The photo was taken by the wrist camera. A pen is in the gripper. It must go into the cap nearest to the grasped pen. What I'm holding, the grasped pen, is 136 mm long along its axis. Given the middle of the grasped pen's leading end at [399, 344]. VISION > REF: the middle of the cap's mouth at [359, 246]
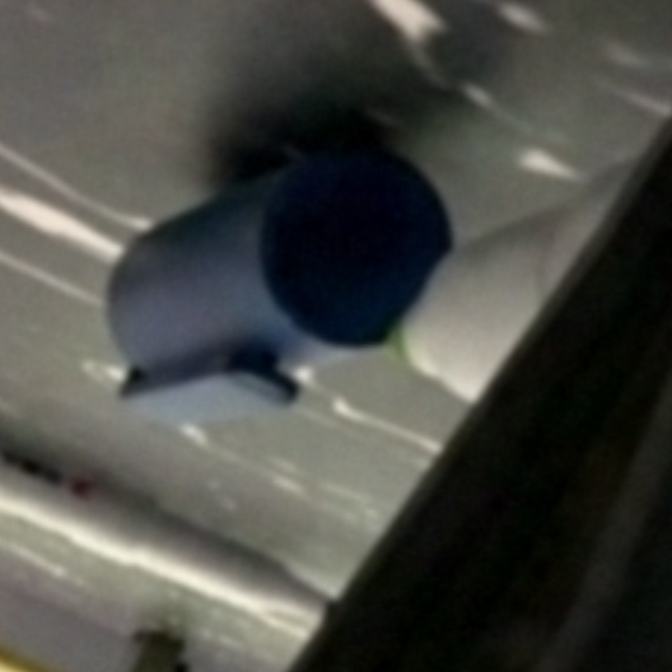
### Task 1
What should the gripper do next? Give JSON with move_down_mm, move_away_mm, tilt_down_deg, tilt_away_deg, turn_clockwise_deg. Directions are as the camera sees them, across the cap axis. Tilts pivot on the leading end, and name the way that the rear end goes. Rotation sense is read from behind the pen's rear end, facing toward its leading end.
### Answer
{"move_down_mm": -5.5, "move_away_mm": -0.2, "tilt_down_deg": 0, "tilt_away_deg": 1, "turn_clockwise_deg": 0}
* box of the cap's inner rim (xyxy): [273, 158, 442, 335]
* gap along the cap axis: 2.2 mm
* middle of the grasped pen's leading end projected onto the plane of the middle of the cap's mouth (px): [387, 346]
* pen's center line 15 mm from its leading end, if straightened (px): [492, 324]
